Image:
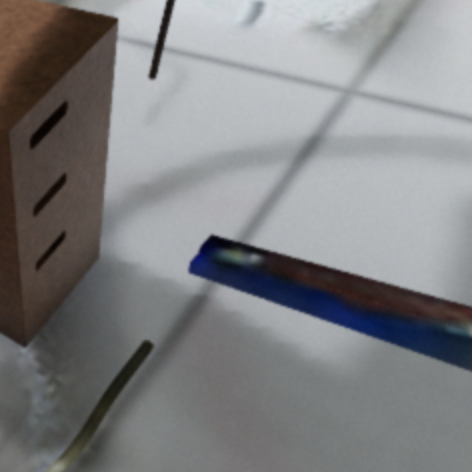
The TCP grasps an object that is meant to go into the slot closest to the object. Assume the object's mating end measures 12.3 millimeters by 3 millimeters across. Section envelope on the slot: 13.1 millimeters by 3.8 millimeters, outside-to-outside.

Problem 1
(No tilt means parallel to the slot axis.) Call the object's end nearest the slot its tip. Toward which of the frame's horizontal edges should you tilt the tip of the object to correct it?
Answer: Toward the top edge

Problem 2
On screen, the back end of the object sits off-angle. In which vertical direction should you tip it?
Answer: Down

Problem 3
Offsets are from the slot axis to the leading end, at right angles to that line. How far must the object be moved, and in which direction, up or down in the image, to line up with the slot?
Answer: 1.0 mm down

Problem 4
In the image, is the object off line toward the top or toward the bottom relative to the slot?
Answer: Toward the top

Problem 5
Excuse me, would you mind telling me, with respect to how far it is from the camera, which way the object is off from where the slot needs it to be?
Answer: Too near the camera

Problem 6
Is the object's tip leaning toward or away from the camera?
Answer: It's leaning away from the camera.

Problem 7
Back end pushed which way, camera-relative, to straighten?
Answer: Away from the camera.
